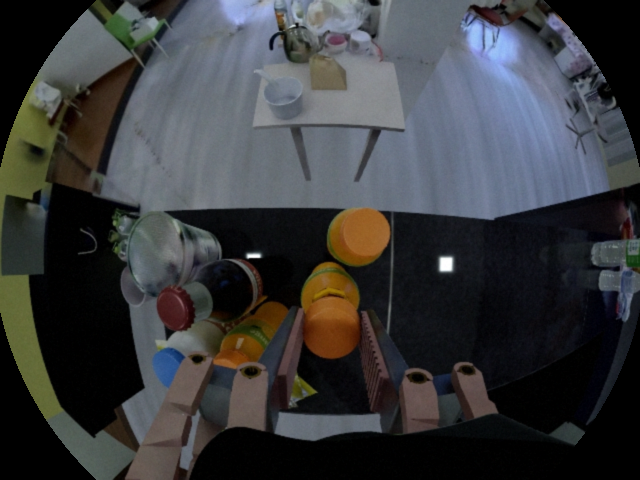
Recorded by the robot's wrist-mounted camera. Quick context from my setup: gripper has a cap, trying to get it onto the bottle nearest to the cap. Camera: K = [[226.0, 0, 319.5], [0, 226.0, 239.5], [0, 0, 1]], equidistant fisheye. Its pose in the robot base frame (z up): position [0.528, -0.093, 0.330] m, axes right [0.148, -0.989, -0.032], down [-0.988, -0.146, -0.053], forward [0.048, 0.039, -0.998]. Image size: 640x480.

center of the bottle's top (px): (331, 311)
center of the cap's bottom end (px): (331, 322)
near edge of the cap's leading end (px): (329, 296)
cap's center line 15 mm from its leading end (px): (331, 333)
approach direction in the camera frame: [0.03, 0.05, 1.00]
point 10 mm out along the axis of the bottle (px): (331, 316)
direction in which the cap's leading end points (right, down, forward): [0.04, -0.04, 1.00]
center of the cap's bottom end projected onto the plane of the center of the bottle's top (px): (331, 318)
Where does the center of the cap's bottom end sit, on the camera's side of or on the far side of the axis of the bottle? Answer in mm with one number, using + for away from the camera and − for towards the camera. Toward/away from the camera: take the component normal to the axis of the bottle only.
+4
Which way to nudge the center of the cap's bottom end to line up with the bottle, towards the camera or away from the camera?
towards
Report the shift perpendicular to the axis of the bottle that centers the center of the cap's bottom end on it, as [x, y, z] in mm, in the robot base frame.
[4.0, 0.8, 0.0]
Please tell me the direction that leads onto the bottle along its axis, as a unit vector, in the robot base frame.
[0.00, 0.00, -1.00]
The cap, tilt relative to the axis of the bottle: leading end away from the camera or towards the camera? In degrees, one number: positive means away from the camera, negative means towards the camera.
-5
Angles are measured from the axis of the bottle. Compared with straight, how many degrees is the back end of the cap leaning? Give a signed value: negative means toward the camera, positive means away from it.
+5°
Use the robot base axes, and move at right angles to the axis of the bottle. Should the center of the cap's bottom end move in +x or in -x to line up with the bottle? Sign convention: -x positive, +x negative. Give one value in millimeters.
-4
